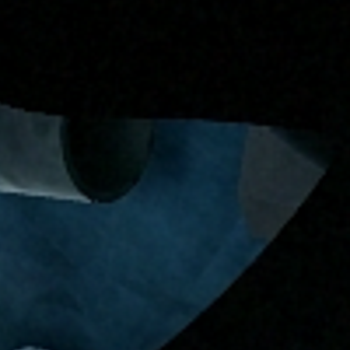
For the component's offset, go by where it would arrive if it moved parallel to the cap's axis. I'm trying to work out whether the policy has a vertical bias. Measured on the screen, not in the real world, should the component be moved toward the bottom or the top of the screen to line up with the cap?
Top
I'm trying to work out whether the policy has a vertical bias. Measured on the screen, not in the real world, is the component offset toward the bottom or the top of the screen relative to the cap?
Bottom
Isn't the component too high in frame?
No
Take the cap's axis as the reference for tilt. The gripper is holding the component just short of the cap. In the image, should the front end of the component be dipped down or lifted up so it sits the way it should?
down
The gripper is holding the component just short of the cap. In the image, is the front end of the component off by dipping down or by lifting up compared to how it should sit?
up
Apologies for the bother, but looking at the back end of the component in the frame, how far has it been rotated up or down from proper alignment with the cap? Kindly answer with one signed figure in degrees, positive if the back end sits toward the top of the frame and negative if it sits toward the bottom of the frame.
-7°
